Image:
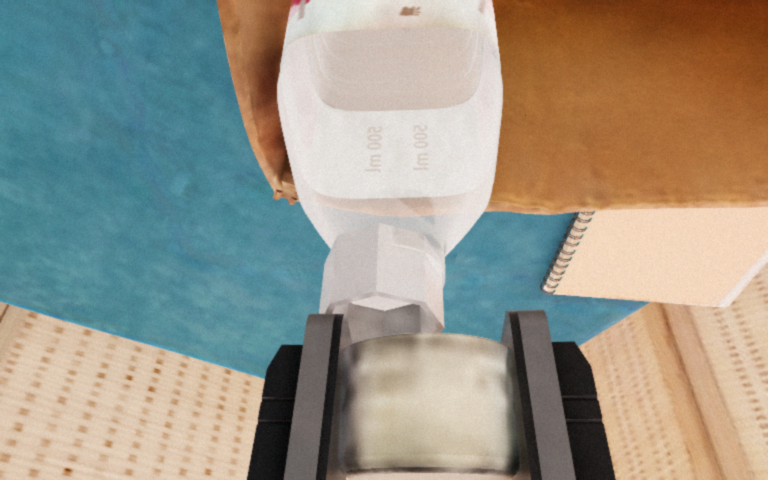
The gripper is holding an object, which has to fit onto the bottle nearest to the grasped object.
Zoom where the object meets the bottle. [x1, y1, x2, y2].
[260, 90, 650, 480]
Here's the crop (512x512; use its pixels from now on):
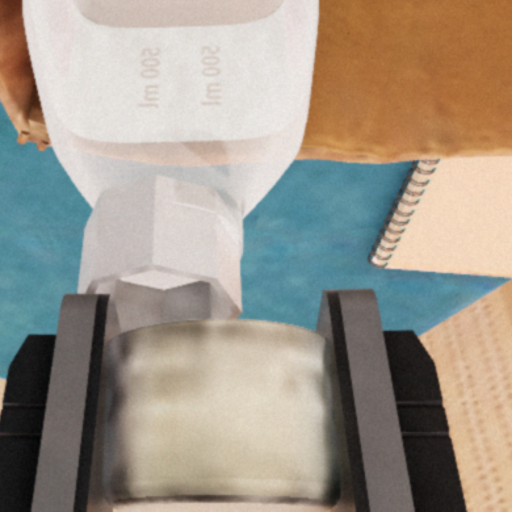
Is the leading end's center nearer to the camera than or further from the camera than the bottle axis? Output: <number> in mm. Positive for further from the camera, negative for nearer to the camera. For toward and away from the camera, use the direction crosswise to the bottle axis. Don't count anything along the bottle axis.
-6.4
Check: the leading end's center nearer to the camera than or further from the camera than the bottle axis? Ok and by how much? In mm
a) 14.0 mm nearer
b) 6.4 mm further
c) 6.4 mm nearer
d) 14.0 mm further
c
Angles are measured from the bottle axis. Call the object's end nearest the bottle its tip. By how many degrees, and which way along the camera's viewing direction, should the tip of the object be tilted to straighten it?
16° away from the camera
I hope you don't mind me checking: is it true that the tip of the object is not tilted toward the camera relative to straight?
No
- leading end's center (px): [217, 350]
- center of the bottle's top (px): [158, 313]
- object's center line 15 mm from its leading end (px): [219, 459]
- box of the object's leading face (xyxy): [104, 317, 332, 375]
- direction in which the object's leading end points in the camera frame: [0.01, -0.90, 0.43]
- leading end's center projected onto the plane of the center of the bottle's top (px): [215, 290]
